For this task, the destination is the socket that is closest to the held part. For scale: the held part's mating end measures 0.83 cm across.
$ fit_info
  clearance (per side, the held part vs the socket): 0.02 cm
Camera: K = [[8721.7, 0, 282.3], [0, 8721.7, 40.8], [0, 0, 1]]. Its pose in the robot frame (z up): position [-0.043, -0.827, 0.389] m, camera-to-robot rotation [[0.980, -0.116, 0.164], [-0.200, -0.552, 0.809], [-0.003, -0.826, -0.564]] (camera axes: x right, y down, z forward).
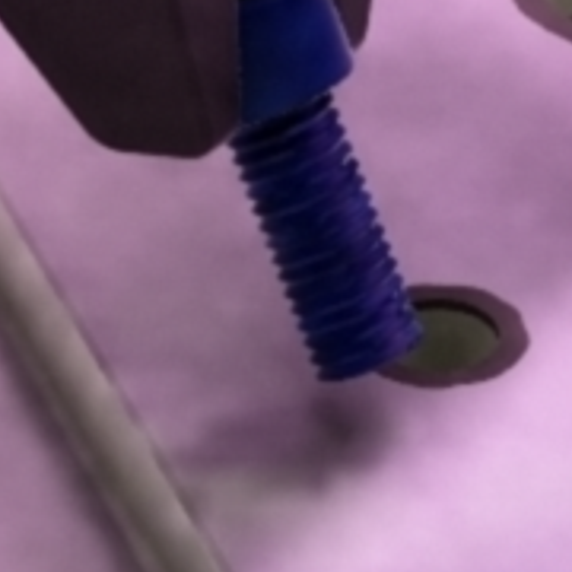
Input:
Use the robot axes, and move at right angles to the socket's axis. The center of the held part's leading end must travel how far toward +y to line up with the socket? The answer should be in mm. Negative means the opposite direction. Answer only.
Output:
7.9
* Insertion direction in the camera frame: [0.00, 0.83, 0.56]
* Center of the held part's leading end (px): [371, 358]
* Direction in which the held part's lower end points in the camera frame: [0.35, 0.91, 0.21]

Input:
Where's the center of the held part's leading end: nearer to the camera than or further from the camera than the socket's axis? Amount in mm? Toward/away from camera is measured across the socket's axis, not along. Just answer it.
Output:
Nearer, 9.1 mm

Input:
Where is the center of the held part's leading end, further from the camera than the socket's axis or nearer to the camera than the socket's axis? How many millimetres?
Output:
Nearer, 9.1 mm

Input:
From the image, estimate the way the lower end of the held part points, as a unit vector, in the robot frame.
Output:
[0.27, -0.41, -0.87]
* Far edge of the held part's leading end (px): [378, 340]
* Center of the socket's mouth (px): [438, 335]
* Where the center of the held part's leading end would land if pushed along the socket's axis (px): [370, 410]

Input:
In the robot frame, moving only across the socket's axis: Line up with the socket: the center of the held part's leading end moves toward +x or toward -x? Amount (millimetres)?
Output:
+x, 6.6 mm
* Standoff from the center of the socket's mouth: 4.6 mm

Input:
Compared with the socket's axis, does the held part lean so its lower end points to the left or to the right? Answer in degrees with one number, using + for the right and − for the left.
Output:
21

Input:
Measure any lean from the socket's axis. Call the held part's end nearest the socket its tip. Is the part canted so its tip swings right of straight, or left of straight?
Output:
Right

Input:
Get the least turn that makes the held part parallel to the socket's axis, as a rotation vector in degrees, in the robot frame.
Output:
[24, 16, 0]

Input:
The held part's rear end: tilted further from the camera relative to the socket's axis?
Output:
Yes
